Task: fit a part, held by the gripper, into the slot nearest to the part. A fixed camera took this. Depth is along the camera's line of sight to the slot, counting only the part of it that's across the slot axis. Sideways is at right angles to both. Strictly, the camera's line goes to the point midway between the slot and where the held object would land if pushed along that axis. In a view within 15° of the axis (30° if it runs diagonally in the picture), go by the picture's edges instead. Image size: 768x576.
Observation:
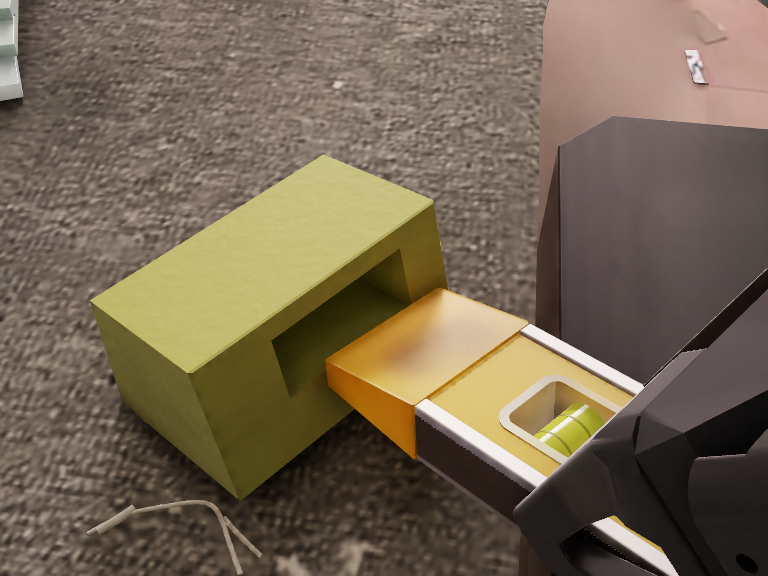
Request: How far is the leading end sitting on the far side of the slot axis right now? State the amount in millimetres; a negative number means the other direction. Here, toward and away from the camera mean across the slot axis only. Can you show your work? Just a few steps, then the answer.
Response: Leading end at (384, 333), slot at (345, 321)
Gap along the axis ≈ 0.6 mm
Pushed straight in, it lands at (382, 333)
Its miss has a component of 37.5 px away from the camera
Scale that way ≈ 2.64 px/mm
Offset = 37.5 / 2.64 = 14.2 mm
Answer: +14.2
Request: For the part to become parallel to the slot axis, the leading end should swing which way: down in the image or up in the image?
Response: down
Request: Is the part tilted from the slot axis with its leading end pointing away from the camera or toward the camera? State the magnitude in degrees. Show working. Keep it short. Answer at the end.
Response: If it were straight, the part would be seen about 51° from end-on
It's seen about 54° from end-on
Its back end leans 54 - 51 = 3° away from the camera, so its leading end points toward the camera
Answer: toward, 3°
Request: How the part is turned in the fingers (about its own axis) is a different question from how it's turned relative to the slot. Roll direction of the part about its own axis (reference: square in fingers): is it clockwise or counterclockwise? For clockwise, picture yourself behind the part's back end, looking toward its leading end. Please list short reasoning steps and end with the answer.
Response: Across its leading end, its midline runs from (325, 372) to (438, 298)
Square in the fingers, that would run from (326, 377) to (438, 293)
So it's rolled about 5° clockwise
Answer: clockwise
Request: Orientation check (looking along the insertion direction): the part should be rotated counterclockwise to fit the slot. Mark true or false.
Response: True
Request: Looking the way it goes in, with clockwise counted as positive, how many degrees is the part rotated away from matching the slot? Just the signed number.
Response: +6
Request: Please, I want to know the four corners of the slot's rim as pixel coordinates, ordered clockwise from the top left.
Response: (271, 340), (399, 248), (411, 305), (290, 398)
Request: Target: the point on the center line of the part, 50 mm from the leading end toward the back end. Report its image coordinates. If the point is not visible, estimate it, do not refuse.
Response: (542, 432)
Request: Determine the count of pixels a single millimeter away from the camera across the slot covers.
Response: 2.8
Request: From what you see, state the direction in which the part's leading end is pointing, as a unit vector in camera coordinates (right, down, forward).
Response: [-0.69, -0.40, 0.60]
